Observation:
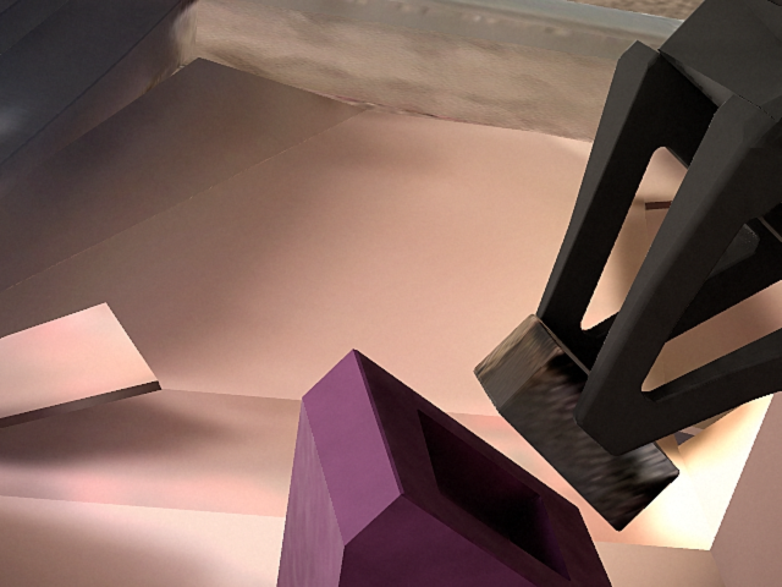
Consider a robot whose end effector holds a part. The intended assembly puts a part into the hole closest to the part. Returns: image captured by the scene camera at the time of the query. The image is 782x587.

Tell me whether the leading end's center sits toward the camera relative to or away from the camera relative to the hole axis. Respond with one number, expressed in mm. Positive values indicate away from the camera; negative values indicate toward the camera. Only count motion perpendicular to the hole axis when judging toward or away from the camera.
-0.8
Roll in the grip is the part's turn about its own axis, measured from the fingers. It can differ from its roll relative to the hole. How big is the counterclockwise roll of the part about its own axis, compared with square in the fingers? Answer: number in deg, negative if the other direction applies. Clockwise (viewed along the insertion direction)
0
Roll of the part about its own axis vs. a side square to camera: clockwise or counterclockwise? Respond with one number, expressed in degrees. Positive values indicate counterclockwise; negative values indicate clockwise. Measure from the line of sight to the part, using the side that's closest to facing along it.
27
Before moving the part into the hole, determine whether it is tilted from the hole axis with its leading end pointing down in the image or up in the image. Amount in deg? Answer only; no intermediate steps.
Down, 1°
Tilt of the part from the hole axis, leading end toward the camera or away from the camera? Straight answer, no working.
Toward
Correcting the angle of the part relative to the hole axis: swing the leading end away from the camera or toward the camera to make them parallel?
Away
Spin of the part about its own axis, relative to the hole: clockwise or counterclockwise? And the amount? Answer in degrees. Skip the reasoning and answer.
Clockwise, 11°
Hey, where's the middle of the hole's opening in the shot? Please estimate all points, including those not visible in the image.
[493, 494]
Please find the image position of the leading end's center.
[542, 451]
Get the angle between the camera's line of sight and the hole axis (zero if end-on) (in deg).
72°
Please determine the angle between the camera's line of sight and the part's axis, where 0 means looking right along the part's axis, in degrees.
85°
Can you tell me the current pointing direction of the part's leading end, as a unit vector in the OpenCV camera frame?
[-0.72, 0.69, 0.08]
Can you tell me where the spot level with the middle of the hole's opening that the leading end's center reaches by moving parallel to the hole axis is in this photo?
[492, 496]
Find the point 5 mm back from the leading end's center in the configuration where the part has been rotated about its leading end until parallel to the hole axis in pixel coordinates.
[558, 437]
